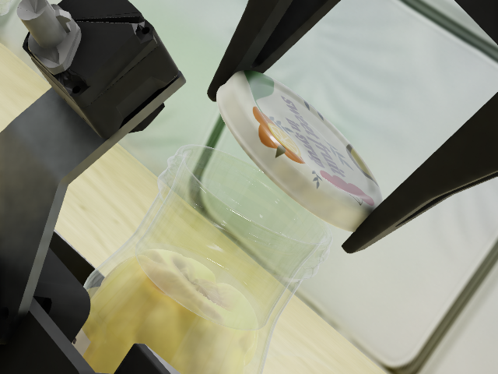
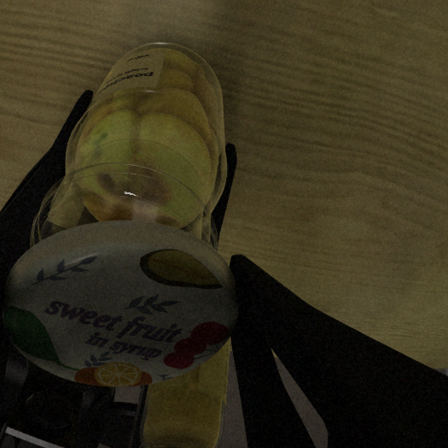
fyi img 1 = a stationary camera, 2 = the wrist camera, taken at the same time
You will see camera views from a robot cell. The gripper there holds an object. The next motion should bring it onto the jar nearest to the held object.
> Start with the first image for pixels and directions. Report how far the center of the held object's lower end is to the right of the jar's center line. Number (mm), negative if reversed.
3.5
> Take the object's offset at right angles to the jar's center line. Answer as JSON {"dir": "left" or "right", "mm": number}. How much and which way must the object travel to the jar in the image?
{"dir": "left", "mm": 3.5}
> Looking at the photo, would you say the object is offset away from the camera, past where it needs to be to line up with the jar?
No
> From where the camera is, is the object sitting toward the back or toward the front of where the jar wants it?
front
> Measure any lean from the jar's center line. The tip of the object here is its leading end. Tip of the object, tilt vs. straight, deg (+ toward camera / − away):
-2.7°
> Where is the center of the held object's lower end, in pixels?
[292, 158]
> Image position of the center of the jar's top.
[257, 193]
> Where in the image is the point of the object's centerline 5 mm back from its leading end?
[303, 146]
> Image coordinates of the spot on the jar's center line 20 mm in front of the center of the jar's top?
[291, 137]
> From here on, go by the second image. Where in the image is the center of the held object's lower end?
[120, 306]
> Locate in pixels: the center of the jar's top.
[118, 265]
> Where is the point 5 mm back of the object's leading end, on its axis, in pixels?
[120, 321]
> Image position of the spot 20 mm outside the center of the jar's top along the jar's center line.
[102, 320]
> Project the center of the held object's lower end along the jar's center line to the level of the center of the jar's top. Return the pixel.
[130, 266]
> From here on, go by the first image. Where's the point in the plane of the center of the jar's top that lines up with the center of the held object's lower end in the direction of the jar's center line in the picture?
[266, 199]
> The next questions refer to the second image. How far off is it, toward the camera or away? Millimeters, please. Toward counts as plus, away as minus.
+1.0 mm
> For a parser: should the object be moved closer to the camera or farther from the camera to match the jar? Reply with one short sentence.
It should be moved farther from the camera.
